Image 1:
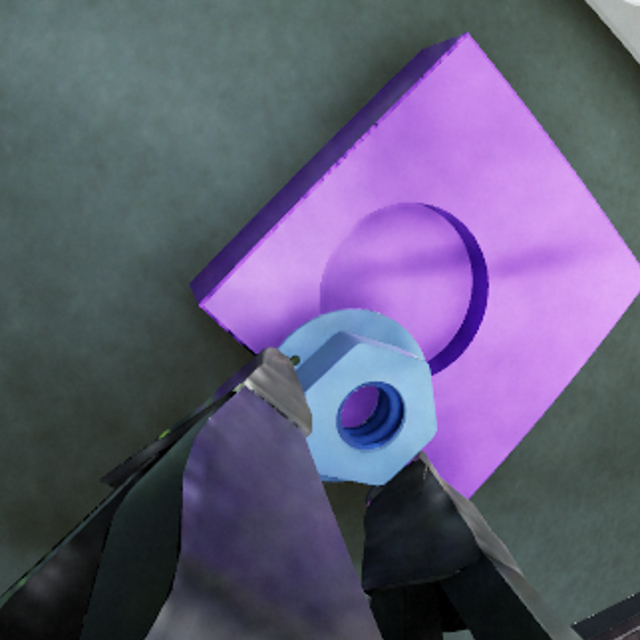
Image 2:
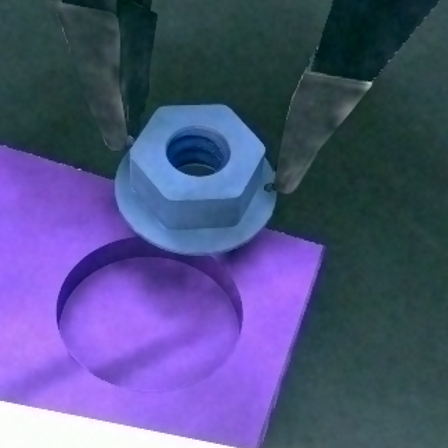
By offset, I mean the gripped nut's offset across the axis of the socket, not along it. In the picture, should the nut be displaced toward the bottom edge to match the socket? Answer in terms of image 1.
No

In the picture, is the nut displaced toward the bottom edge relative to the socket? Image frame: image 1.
Yes

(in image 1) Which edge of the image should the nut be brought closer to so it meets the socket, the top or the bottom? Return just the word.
top

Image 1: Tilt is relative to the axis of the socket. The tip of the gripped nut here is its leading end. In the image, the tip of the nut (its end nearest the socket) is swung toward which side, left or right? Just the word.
left

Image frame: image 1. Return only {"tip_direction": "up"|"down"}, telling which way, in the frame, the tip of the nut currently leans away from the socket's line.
{"tip_direction": "down"}

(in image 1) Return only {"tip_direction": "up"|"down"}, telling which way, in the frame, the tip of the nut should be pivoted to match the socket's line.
{"tip_direction": "up"}

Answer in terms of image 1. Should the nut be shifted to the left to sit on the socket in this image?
No
